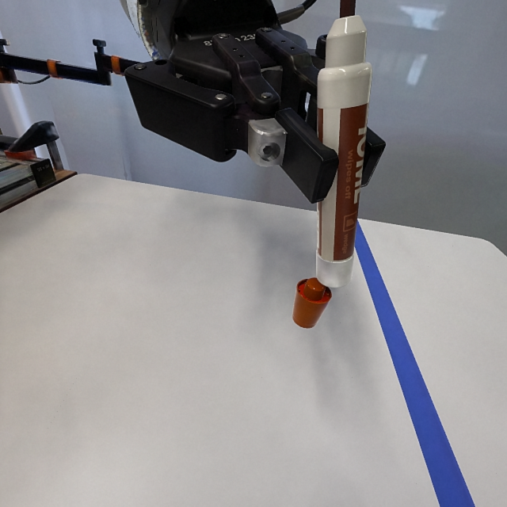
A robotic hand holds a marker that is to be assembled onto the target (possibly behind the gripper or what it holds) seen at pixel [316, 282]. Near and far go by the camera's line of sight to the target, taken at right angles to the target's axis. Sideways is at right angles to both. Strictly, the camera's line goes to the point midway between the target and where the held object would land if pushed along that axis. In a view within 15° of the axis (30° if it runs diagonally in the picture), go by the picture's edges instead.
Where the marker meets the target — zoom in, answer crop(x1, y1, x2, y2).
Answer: crop(290, 210, 390, 310)
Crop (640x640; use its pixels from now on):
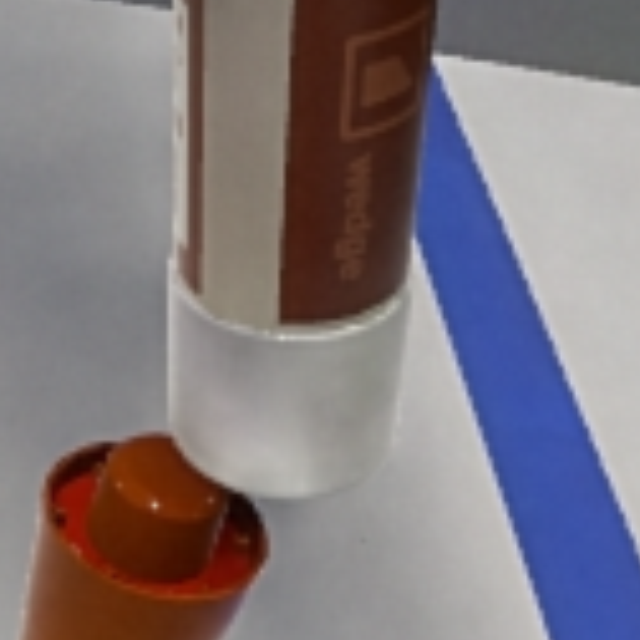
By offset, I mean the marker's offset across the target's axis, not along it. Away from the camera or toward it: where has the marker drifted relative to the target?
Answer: Away from it
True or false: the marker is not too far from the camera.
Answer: False
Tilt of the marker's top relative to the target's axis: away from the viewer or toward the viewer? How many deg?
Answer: toward, 7 degrees
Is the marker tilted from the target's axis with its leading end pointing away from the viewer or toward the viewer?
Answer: away
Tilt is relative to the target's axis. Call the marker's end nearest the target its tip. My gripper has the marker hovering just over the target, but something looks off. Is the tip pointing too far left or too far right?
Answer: Too far right.
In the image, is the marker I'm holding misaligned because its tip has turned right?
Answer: Yes
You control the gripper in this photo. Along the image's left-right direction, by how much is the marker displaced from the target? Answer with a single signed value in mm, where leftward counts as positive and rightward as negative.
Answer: -6.9 mm
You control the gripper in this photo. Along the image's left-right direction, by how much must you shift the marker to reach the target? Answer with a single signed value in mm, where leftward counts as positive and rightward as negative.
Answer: +6.9 mm
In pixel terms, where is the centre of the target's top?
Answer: [172, 467]
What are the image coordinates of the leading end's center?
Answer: [281, 425]
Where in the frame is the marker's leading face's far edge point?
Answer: [301, 357]
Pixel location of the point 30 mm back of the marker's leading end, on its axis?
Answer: [297, 113]
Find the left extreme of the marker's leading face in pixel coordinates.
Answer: [172, 404]
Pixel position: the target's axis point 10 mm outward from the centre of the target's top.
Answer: [205, 371]
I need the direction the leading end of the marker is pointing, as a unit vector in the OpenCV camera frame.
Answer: [0.14, 0.80, 0.59]
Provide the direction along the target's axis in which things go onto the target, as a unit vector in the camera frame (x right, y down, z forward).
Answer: [-0.12, 0.80, 0.58]
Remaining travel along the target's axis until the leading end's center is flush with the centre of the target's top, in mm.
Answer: 2.7 mm
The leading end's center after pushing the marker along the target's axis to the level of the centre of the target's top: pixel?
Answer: [271, 450]
